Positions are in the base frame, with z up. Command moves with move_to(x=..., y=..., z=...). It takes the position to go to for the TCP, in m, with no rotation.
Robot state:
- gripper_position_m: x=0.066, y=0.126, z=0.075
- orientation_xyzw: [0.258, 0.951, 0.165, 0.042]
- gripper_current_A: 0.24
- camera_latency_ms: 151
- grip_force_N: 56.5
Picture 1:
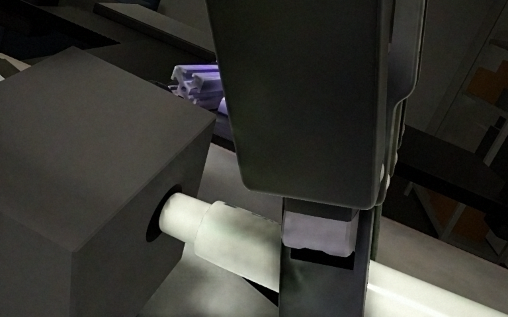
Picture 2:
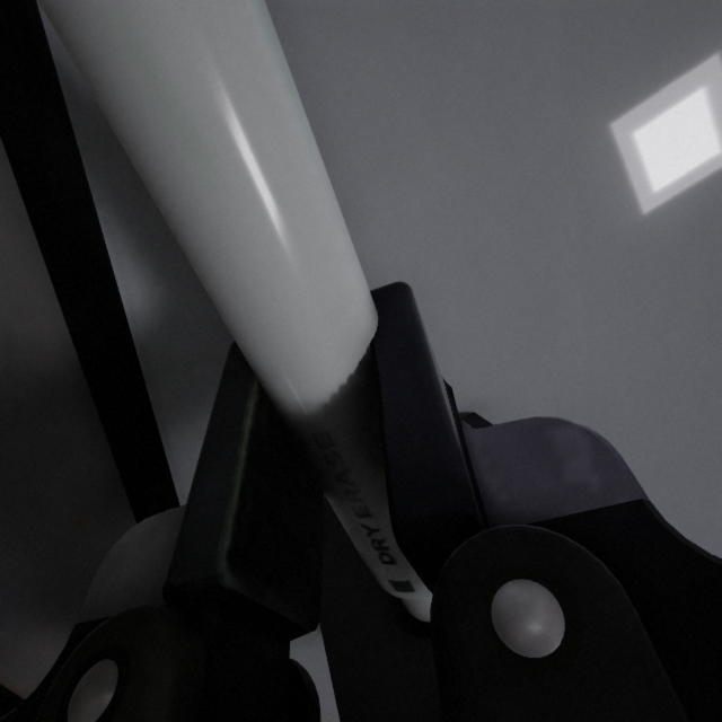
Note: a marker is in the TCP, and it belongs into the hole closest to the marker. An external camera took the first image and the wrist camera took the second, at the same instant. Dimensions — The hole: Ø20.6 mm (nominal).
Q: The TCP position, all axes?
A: x=0.066, y=0.126, z=0.075
